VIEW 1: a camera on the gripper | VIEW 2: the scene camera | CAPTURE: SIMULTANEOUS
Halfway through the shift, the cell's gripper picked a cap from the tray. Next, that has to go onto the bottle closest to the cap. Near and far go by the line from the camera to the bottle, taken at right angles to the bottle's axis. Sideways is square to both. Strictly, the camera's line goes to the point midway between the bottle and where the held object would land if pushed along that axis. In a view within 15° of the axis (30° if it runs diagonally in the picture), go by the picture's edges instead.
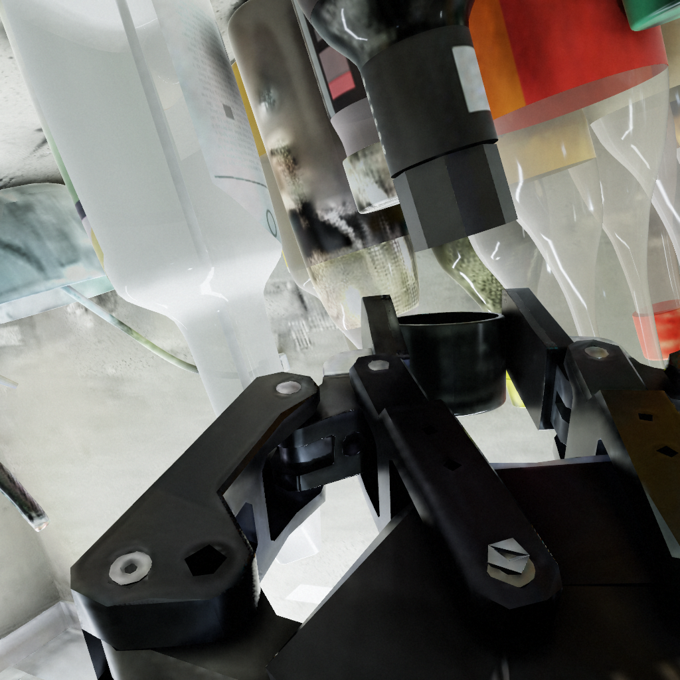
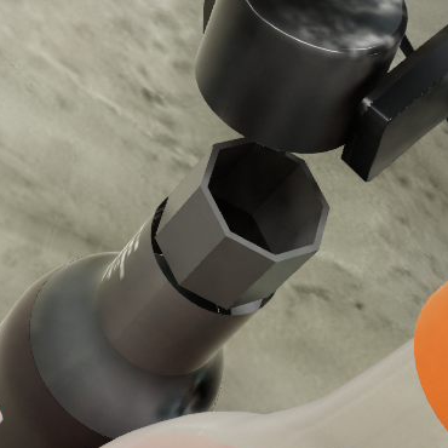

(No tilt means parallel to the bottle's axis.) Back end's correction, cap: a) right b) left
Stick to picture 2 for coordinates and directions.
a
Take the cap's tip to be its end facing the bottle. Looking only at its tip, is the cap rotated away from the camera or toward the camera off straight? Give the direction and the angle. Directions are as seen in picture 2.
Toward the camera, 2°
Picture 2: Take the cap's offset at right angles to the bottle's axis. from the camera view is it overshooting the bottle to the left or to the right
to the left
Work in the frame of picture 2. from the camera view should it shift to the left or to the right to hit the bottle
to the right
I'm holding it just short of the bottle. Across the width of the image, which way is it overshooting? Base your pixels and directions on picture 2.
To the left.
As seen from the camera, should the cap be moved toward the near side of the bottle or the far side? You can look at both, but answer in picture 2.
near
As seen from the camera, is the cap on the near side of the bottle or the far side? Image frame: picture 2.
far
